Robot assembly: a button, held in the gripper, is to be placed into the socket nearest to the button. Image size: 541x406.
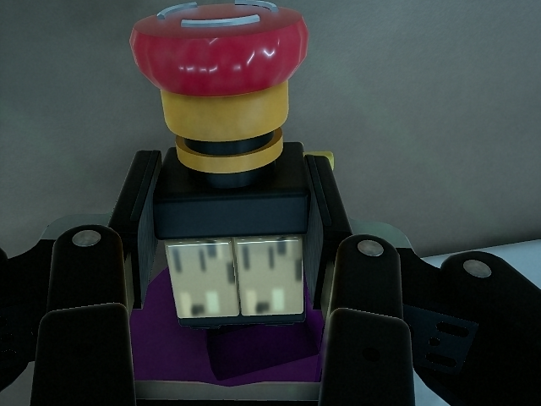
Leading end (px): (244, 301)
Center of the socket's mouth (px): (262, 326)
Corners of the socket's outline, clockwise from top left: (197, 305), (303, 279), (334, 350), (214, 382)
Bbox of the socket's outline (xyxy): [197, 279, 334, 382]
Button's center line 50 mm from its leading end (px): (230, 151)
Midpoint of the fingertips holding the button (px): (232, 183)
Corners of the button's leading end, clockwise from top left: (190, 279), (300, 275), (304, 326), (180, 331)
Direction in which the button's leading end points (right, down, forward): [0.04, 0.86, 0.51]
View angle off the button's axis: 49°
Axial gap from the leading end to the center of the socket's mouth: 1.3 cm
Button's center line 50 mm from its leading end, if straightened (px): (228, 166)
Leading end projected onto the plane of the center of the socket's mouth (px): (246, 328)
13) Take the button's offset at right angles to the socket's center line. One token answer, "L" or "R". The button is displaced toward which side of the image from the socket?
L
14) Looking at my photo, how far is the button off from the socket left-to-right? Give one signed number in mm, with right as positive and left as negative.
-5 mm
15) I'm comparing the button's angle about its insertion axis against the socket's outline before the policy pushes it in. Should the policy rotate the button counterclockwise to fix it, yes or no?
Yes.
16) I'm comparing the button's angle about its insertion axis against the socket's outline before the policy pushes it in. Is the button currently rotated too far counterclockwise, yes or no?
No.
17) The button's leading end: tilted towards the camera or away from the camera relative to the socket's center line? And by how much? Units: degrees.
Towards, 9°
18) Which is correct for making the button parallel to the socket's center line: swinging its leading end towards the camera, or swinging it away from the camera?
Away
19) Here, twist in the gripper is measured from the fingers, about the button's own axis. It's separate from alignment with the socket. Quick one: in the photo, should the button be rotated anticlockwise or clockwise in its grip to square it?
It should be rotated anticlockwise in its grip.
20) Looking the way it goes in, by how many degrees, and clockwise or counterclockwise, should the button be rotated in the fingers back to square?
It should be rotated 3° counterclockwise back to square.
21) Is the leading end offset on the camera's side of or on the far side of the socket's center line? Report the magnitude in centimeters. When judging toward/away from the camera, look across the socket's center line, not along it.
0.0 cm
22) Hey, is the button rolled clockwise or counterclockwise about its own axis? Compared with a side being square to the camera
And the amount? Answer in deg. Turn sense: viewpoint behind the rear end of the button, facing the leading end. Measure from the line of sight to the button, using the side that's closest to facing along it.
Clockwise, 5°
